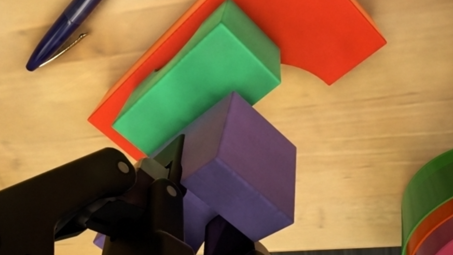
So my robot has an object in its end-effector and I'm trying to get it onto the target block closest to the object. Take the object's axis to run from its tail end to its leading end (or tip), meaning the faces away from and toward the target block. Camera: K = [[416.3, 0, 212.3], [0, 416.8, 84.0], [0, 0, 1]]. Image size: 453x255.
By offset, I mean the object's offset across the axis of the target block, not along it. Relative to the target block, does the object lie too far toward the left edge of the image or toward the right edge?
It lies too far toward the right edge.
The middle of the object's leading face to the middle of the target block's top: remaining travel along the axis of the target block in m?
0.0092 m
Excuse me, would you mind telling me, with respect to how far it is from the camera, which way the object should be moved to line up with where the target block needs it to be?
Nearer the camera
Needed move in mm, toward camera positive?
20.2 mm
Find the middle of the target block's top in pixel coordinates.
[190, 106]
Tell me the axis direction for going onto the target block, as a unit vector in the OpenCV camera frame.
[0.12, -0.47, 0.87]
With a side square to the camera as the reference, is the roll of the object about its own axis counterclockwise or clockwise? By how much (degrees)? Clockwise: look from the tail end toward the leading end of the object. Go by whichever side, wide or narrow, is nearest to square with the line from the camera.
29.2° clockwise
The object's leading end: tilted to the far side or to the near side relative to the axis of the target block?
Near side
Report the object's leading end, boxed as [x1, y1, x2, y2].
[125, 88, 297, 217]
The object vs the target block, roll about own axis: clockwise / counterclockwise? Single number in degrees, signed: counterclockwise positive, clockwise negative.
0.4
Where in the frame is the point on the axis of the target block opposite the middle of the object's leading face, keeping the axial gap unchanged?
[187, 117]
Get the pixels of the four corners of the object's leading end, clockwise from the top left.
[125, 173], [233, 88], [297, 146], [182, 217]
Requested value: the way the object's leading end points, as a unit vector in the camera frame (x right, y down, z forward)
[0.20, -0.53, 0.82]
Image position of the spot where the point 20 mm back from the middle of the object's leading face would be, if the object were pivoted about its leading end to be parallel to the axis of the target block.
[198, 192]
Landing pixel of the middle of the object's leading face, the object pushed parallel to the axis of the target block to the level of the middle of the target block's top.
[207, 148]
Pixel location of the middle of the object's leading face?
[204, 161]
